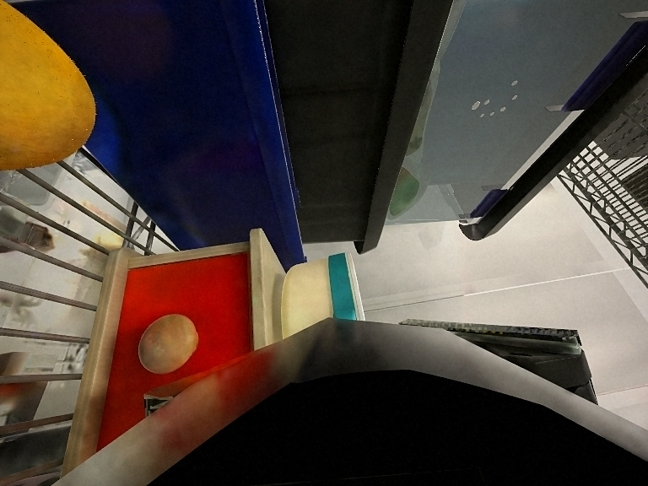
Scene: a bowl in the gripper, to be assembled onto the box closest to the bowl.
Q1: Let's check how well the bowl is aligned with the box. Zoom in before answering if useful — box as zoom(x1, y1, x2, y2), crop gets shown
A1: zoom(150, 110, 520, 480)
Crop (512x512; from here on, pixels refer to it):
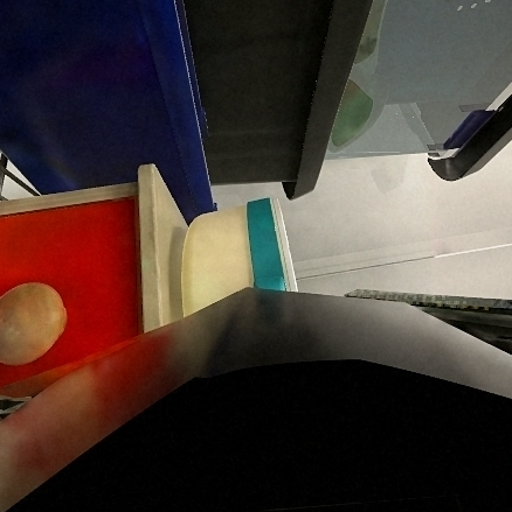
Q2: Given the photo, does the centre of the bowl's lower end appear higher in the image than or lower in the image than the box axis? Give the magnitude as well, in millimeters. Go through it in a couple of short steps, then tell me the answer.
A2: Leading end at (205, 304), box at (185, 309)
Gap along the axis ≈ 13.3 mm
Pushed straight on, it lands at (185, 307)
Its miss has a component of 2.3 px up in the image
Scale that way ≈ 1.58 px/mm
Offset = 2.3 / 1.58 = 1.5 mm
Final answer: Higher, 1.5 mm
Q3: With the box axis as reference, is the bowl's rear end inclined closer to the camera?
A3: Yes
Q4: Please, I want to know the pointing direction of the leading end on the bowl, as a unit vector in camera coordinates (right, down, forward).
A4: [-0.98, 0.18, 0.07]
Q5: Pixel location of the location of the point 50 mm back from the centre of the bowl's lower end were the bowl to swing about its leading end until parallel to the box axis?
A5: (278, 292)
